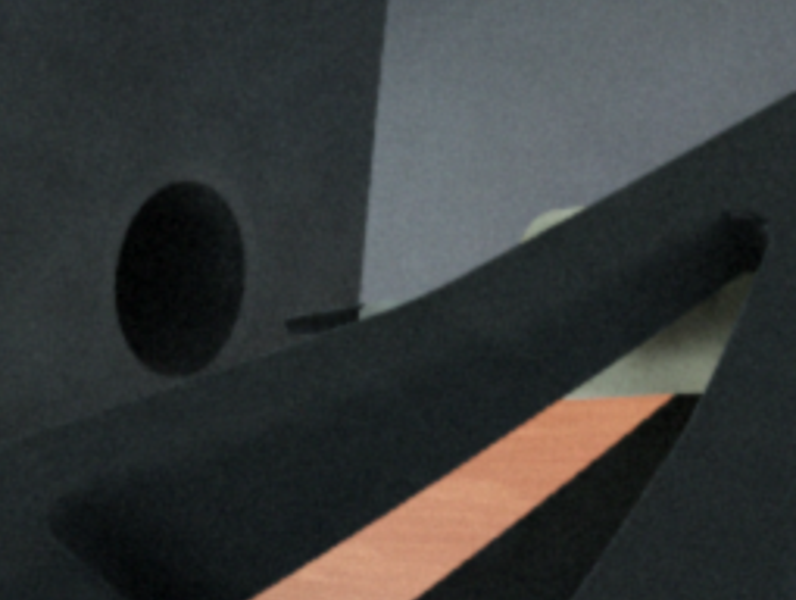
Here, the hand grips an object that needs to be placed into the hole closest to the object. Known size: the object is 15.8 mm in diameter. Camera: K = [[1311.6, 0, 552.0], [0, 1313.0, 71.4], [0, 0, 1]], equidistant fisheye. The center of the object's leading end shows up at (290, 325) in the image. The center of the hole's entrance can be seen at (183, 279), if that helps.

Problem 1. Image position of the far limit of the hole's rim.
(244, 289)

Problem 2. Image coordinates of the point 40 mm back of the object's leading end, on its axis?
(660, 296)

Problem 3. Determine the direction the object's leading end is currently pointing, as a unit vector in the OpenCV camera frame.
[-0.85, 0.17, 0.50]

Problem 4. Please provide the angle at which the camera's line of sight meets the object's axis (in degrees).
47°

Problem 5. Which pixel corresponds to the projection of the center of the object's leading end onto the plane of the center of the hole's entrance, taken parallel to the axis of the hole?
(157, 304)

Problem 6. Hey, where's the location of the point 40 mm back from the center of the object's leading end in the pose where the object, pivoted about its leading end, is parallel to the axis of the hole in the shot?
(682, 376)

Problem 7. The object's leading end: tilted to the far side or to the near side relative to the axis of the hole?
Far side

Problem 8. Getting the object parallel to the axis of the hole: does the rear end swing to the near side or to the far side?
Far side

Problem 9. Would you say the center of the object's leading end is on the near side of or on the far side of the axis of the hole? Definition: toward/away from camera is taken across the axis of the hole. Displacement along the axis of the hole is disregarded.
Near side

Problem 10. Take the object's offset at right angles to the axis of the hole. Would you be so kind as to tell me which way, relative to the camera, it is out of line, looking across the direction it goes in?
Toward the camera

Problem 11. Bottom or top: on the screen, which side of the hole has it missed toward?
bottom
